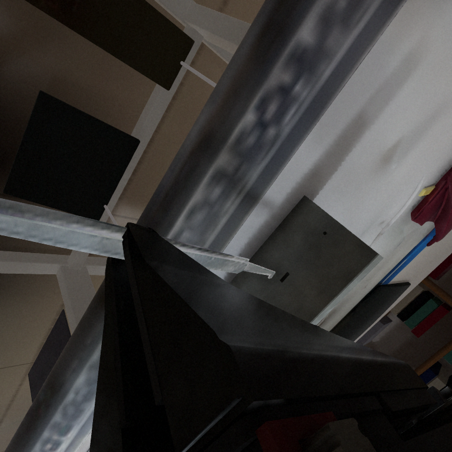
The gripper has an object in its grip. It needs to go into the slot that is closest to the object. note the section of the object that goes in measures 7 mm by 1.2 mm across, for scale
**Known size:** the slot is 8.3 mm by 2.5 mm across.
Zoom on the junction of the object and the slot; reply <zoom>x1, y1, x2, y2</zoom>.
<zoom>220, 220, 320, 320</zoom>
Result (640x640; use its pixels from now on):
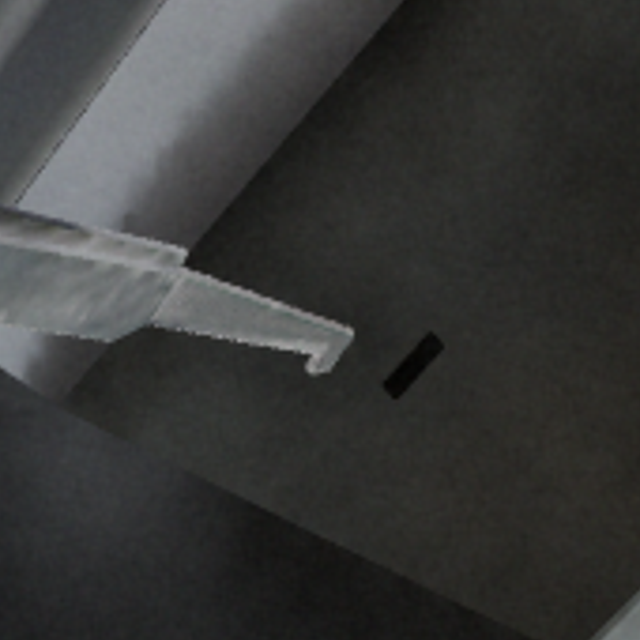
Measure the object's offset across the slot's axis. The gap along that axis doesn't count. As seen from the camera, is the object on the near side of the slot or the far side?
far
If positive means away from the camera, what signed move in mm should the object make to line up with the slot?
-3.1 mm
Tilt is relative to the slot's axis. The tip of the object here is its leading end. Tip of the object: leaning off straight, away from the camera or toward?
Toward
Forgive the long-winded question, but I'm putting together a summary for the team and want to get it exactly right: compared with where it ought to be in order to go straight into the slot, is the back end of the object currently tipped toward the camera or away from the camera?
Away
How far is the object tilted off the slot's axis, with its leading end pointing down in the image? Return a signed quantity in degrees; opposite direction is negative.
0.1
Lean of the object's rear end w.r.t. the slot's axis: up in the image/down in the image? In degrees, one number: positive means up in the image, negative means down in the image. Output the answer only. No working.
0.1
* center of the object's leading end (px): (341, 351)
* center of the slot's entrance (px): (413, 366)
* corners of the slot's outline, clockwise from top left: (430, 330), (446, 346), (395, 401), (380, 385)
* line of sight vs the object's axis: 31.0°
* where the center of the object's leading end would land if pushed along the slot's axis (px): (387, 360)
